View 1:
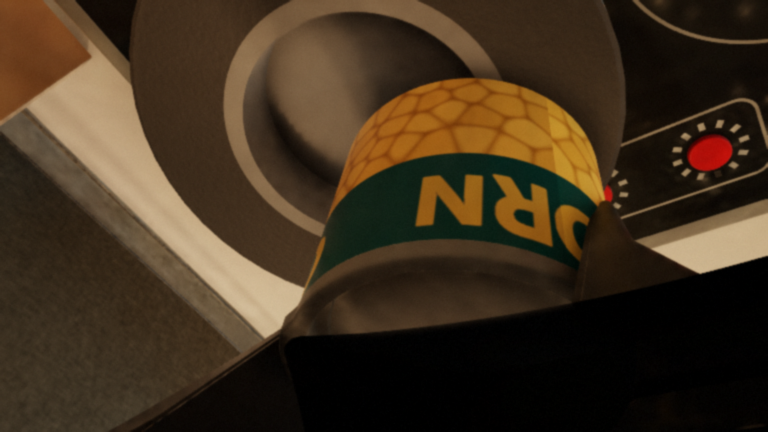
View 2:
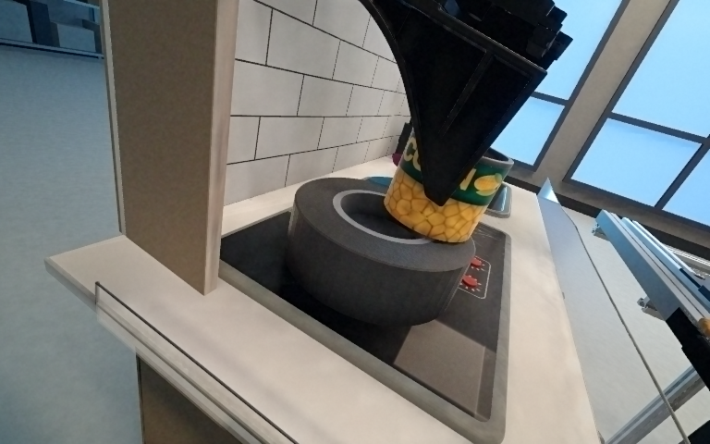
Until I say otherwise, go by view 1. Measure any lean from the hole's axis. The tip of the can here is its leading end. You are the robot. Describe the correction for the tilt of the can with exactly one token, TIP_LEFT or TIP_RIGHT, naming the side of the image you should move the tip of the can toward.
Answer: TIP_RIGHT
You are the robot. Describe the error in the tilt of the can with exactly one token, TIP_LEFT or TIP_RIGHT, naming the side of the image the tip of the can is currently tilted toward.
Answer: TIP_LEFT
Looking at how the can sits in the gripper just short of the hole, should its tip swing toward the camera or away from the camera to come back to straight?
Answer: Its tip should swing 3° away from the camera.
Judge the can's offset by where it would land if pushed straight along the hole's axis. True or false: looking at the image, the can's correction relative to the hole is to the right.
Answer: False
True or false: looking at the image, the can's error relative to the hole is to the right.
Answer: True
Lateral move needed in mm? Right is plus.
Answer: -29.1 mm
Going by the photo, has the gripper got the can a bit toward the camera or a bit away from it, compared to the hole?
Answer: A bit away from the camera, 6.6 mm.
